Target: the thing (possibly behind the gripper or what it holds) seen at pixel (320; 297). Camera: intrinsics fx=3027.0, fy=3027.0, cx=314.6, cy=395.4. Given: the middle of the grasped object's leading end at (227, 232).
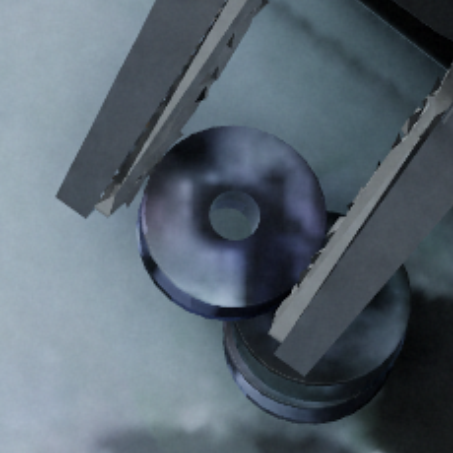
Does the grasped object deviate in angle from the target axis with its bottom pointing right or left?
left
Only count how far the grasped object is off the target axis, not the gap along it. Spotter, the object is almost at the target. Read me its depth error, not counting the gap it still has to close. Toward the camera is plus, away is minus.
-7 mm
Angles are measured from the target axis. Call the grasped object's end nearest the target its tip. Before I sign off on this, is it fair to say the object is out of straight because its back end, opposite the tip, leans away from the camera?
No
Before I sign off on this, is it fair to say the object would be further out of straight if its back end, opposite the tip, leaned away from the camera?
No
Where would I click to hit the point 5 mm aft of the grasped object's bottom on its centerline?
(231, 222)
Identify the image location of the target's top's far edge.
(324, 209)
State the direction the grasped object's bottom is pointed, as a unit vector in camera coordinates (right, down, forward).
[-0.13, 0.17, 0.98]
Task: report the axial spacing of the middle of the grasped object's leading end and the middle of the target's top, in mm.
2
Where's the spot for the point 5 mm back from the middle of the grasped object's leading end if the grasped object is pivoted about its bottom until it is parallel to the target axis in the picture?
(226, 220)
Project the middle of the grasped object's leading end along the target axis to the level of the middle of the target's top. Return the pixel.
(227, 237)
